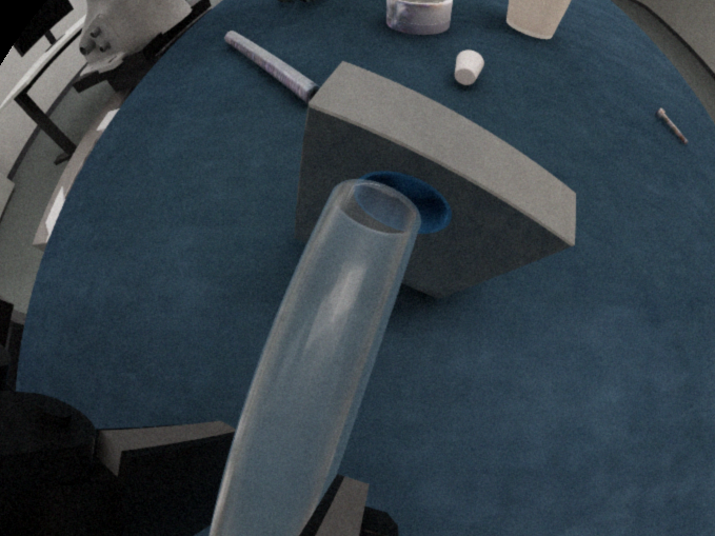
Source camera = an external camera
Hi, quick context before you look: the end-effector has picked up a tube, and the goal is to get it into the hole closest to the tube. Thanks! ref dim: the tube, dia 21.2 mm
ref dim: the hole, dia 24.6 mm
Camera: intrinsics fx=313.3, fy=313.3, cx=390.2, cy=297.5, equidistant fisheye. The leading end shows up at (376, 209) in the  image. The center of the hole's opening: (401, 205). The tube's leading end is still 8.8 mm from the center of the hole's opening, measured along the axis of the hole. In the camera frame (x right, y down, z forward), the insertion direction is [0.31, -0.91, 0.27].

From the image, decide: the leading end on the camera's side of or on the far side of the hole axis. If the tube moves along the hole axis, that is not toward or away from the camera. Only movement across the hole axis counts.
Camera's side
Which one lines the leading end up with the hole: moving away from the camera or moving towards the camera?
Away
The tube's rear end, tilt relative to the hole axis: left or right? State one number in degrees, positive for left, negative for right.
0
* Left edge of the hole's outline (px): (357, 189)
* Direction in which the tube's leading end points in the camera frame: [0.31, -0.91, 0.28]
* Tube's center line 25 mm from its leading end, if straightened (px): (335, 313)
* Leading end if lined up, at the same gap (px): (391, 233)
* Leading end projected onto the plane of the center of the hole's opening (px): (388, 179)
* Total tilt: 0°
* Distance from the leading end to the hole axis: 10 mm
